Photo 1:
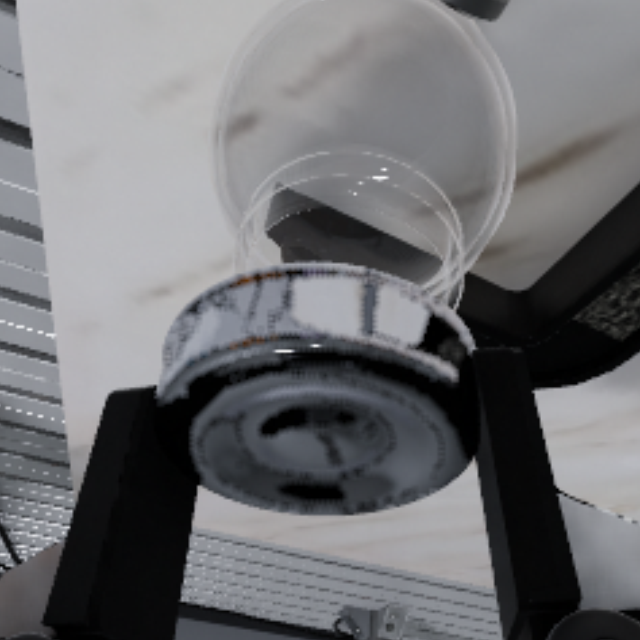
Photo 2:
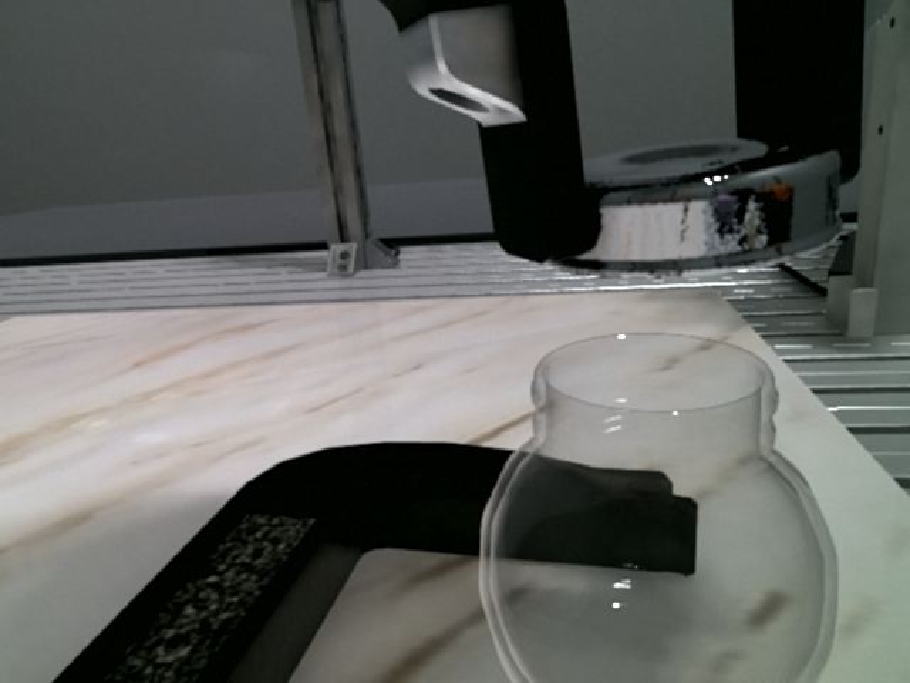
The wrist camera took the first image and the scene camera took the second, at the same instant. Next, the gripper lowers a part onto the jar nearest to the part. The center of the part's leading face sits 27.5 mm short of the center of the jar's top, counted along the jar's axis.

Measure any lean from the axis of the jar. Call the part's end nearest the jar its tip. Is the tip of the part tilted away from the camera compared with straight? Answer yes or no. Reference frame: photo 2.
yes
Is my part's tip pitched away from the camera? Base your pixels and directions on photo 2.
Yes.
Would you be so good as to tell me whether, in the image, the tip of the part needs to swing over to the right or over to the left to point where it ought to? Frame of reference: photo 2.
It needs to swing 3° over to the left.
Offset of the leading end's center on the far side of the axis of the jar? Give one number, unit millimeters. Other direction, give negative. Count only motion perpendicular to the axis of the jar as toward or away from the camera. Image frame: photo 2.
-5.4
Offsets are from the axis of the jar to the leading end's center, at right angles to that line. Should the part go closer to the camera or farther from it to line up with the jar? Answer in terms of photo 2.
Farther
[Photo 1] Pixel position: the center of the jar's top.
[345, 295]
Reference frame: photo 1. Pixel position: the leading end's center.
[322, 380]
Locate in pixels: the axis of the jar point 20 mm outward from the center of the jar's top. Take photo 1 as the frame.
[336, 371]
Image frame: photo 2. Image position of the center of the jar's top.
[648, 367]
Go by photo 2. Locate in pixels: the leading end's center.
[677, 238]
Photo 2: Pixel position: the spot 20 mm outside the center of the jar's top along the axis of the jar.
[649, 272]
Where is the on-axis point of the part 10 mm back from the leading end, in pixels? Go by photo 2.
[675, 183]
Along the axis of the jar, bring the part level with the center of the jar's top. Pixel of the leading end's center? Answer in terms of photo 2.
[674, 377]
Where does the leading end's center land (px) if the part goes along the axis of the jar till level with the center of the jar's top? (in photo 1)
[337, 269]
